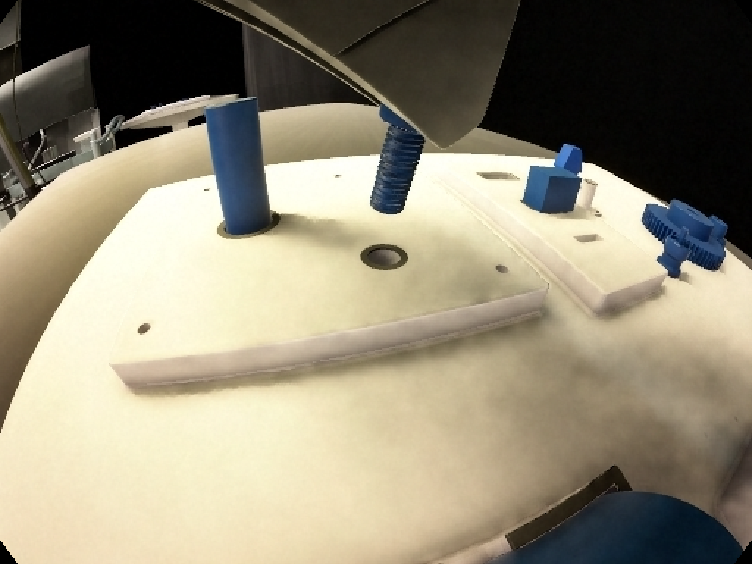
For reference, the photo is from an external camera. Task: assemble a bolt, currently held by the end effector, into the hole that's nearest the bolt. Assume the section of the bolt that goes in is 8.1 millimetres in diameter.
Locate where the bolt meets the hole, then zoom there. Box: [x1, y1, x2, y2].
[290, 60, 550, 320]
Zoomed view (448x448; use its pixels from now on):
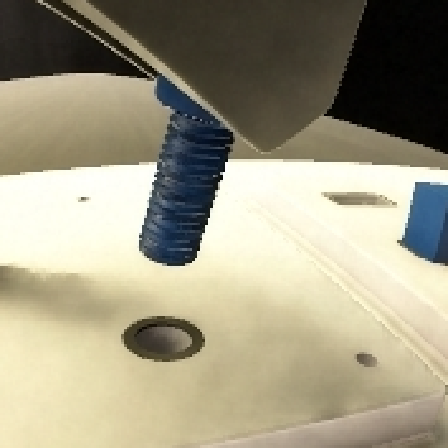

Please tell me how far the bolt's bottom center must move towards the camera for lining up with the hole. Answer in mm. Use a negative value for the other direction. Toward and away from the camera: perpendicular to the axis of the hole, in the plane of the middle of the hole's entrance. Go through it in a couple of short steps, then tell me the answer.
Bottom at (167, 249), hole at (163, 337)
Gap along the axis ≈ 15.8 mm
Pushed straight in, it lands at (163, 347)
Its miss has a component of 10.2 px nearer to the camera
Scale that way ≈ 3.65 px/mm
Offset = 10.2 / 3.65 = 2.8 mm
Final answer: -2.8

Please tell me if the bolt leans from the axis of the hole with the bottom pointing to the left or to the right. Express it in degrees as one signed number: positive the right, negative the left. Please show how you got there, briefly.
Bottom at (167, 249)
10 mm back along its center line: (186, 183)
If it were straight, that would be at (170, 177)
The difference has a component of 16.1 px to the right
At about 8.07 px/mm, that's 16.1 / 8.07 = 2.0 mm
Its top leans asin(2.0 / 10) = 12° that way, so its bottom points to the left
Final answer: -12

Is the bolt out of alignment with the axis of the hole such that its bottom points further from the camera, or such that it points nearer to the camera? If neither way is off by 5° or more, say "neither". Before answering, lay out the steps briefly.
If it were straight, the bolt would be seen about 67° from end-on
It's seen about 59° from end-on
Its top leans 67 - 59 = 8° nearer to the camera, so its bottom points further from the camera
Final answer: Further
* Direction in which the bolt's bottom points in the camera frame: [-0.21, 0.67, 0.71]
